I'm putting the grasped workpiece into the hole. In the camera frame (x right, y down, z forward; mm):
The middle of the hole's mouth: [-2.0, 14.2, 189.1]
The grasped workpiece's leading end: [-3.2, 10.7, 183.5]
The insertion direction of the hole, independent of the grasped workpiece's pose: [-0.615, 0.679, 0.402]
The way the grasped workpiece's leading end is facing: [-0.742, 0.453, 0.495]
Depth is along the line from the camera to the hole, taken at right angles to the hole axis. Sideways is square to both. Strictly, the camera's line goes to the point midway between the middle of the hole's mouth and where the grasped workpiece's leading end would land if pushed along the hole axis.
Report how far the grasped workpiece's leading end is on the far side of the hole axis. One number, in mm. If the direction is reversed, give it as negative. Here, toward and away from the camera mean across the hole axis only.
-4.6

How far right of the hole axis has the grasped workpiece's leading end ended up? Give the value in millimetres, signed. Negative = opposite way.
-3.1

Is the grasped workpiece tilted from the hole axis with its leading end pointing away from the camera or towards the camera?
Away

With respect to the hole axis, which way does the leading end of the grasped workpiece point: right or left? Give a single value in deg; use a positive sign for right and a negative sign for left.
-14.5
